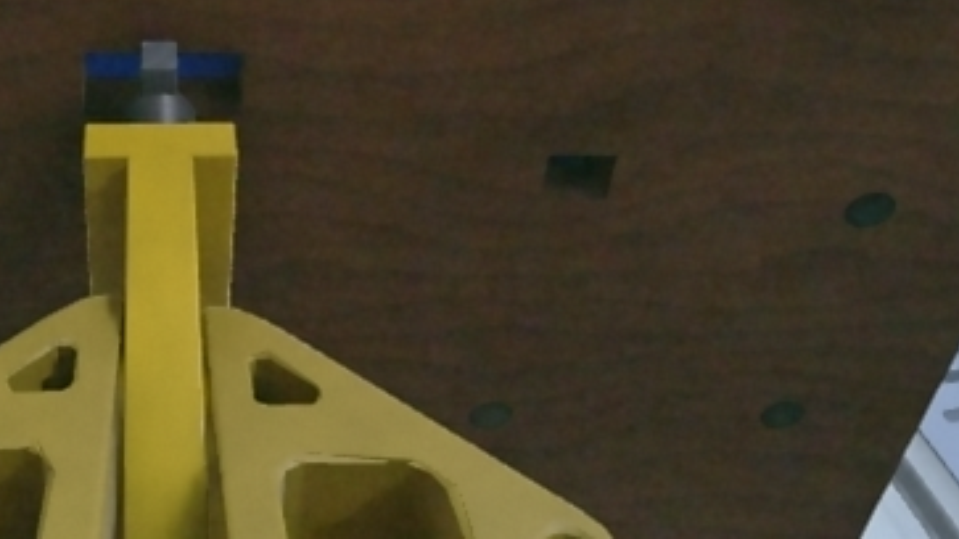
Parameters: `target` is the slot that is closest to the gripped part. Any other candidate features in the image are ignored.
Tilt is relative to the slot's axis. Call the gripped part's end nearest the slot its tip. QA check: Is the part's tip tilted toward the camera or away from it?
The tip is tilted 3° toward the camera.
